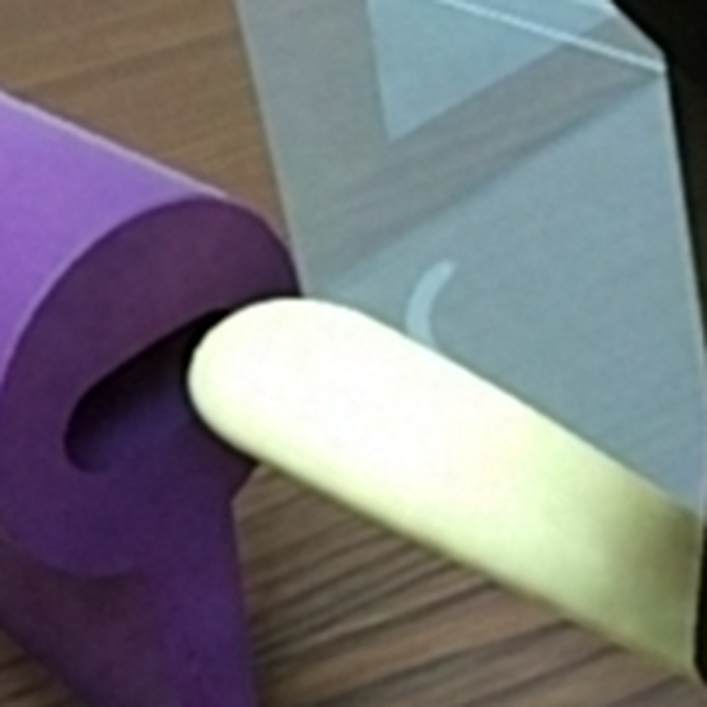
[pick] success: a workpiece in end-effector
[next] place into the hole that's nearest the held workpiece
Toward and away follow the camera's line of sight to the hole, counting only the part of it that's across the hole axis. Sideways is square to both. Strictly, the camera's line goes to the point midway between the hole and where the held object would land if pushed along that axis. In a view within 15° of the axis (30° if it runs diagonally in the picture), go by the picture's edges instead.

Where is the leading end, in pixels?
[224, 337]
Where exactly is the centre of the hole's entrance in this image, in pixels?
[159, 389]
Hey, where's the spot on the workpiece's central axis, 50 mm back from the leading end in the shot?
[585, 533]
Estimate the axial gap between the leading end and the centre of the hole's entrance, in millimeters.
2 mm
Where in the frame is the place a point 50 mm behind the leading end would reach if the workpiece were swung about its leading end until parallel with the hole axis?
[588, 536]
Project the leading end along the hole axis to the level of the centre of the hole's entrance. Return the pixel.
[209, 329]
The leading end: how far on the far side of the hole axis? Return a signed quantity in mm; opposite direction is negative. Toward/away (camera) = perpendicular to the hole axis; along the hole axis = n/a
2
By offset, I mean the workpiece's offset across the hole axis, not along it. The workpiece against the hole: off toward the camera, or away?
away
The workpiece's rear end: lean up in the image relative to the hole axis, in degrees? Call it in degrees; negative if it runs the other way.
0
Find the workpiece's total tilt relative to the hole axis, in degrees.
1°
